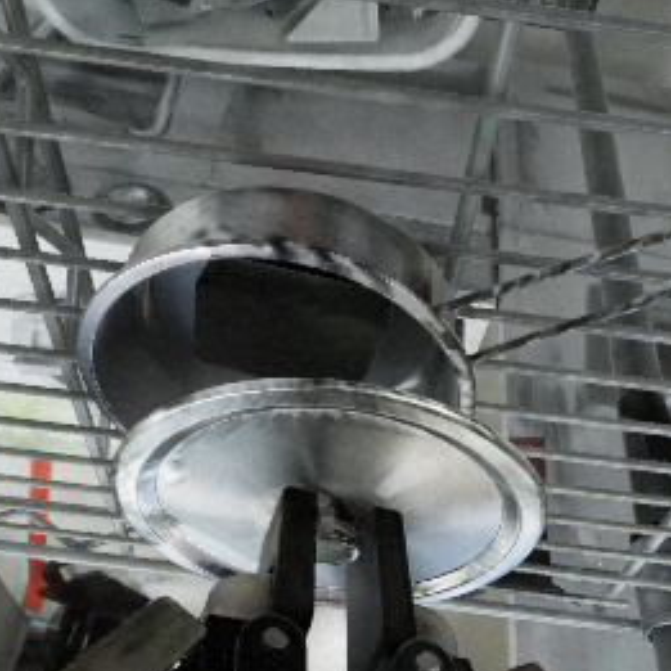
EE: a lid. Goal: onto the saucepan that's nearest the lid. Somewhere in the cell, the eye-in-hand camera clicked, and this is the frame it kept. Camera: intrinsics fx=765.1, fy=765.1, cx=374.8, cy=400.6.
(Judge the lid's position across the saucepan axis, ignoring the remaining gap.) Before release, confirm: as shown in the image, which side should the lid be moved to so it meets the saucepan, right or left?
Left
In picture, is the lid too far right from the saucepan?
Yes
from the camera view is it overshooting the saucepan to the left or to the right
to the right
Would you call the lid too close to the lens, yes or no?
No
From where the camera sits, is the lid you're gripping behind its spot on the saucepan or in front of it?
Behind
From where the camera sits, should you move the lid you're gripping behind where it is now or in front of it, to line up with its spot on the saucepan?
In front
